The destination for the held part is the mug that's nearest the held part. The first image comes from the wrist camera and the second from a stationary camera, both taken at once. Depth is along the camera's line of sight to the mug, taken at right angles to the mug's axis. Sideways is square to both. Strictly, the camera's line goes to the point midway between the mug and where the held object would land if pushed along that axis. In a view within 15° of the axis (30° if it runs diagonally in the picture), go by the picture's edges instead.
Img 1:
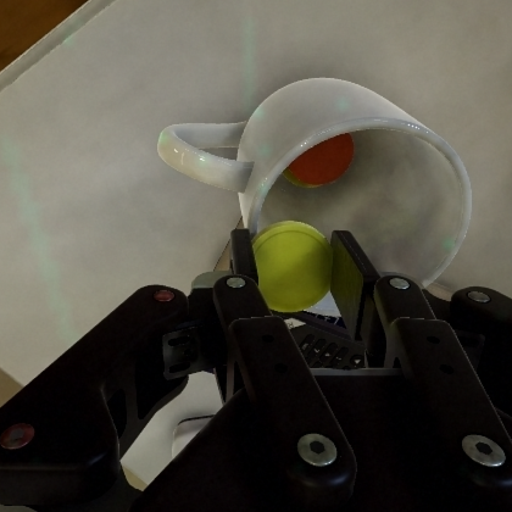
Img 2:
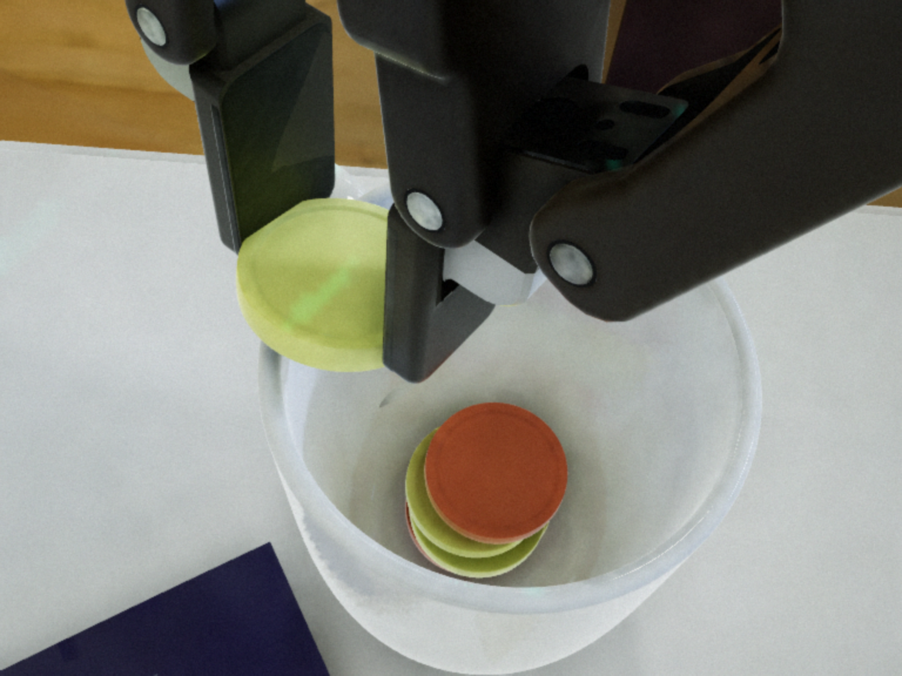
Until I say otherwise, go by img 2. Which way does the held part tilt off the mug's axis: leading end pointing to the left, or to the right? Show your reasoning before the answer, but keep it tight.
Leading end at (341, 292)
10 mm back along its center line: (347, 248)
If it were straight, that would be at (337, 258)
The difference has a component of 8.5 px to the right
At about 6.6 px/mm, that's 8.5 / 6.6 = 1.3 mm
Its rear end leans asin(1.3 / 10) = 7° that way, so its leading end points to the left
=> Left
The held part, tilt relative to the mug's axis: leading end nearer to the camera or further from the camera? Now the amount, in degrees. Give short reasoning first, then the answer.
Leading end at (341, 292)
10 mm back along its center line: (347, 248)
If it were straight, that would be at (337, 258)
The difference has a component of 11.7 px further from the camera
At about 5.54 px/mm, that's 11.7 / 5.54 = 2.1 mm
Its rear end leans asin(2.1 / 10) = 12° that way, so its leading end points nearer to the camera
=> Nearer, 12°
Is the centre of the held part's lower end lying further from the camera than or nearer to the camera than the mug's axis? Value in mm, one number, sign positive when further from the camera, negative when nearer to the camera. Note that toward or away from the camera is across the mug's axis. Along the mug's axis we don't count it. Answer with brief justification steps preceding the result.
Img 2: leading end at (341, 292), mug at (511, 355)
Img 1: leading end at (287, 264), mug at (359, 229)
Let g be the gap along the axis, d the offset away from img 2's camera, and s the offset to the right in img 2
s ≈ -28.1 mm
In img 2 it looks 3.6 mm out along the axis: 0.47 g + 0.87 d + 0.18 s = 3.6
In img 1 it looks -2.2 mm out along the axis: 0.56 g - 0.83 d - 0.01 s = -2.2
Solving: g = 5.7 mm, d = 6.9 mm
=> 6.9
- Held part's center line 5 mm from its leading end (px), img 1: (290, 269)
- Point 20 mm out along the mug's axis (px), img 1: (378, 258)
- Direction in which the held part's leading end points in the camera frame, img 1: [-0.04, -0.23, 0.97]
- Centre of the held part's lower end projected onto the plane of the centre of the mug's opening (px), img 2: (343, 309)
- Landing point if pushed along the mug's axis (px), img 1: (285, 256)
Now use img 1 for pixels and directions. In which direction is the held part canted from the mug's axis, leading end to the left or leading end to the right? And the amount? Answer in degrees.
Left, 5°
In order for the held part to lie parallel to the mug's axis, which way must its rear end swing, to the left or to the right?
Left
